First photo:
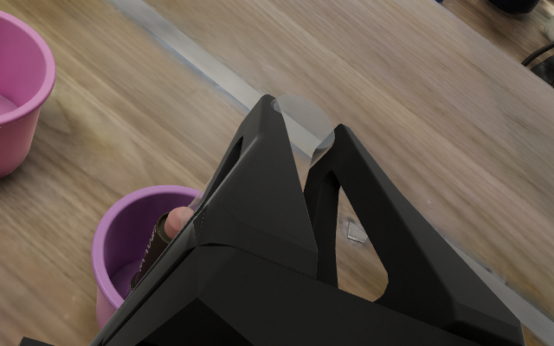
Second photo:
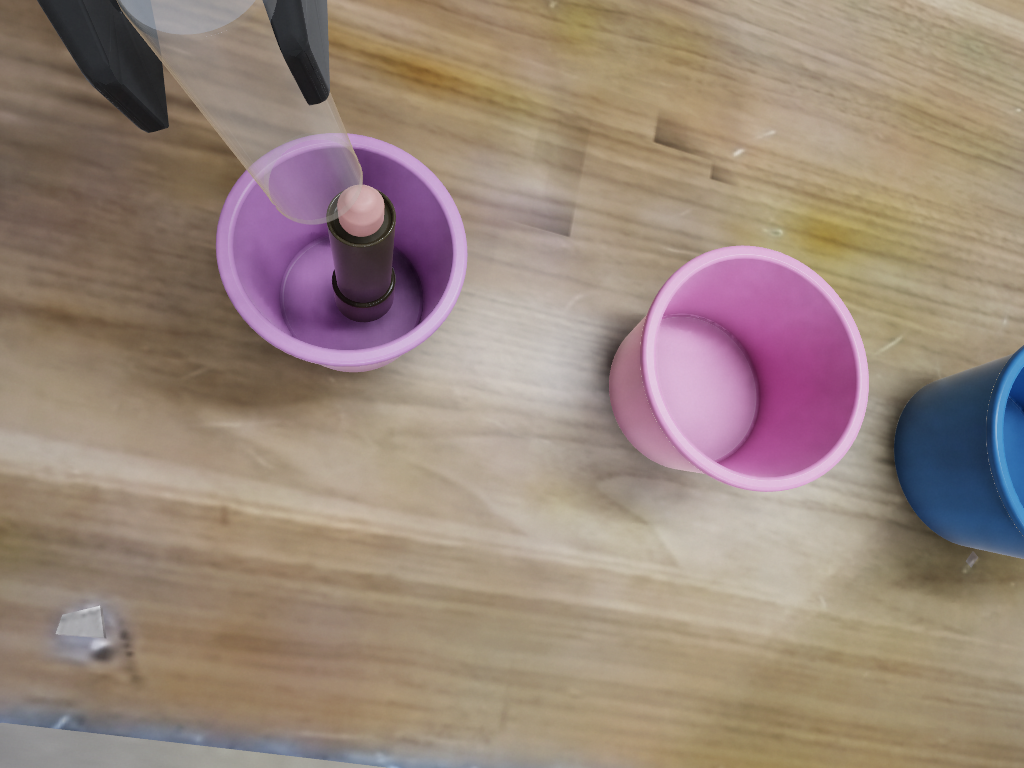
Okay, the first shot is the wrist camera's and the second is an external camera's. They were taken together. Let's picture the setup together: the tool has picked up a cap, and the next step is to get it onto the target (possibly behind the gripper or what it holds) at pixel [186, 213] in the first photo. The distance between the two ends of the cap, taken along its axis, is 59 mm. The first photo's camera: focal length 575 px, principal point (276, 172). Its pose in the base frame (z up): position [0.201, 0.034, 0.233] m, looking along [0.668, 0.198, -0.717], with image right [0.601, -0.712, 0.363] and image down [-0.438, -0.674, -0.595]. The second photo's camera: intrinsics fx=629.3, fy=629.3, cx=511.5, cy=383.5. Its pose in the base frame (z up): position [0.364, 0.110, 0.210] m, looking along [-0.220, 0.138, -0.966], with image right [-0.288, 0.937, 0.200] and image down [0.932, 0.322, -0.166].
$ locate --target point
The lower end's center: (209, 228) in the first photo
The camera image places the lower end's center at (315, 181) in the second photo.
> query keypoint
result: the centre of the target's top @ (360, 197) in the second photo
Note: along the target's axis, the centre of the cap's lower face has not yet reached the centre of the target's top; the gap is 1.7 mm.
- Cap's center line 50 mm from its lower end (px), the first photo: (289, 141)
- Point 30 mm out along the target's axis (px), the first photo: (211, 158)
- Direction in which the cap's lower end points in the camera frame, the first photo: [-0.51, 0.54, 0.67]
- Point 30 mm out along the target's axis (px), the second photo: (355, 119)
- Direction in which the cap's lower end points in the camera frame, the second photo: [-0.04, 0.12, 0.99]
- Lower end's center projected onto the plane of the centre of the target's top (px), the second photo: (316, 185)
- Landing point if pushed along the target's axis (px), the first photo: (207, 231)
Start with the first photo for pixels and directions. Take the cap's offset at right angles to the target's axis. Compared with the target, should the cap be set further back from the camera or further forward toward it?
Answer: Further back
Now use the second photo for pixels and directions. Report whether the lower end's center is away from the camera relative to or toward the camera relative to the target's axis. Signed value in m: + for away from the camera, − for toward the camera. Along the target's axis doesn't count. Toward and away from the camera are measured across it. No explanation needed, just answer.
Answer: 0.003
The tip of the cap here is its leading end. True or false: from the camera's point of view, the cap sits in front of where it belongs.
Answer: False
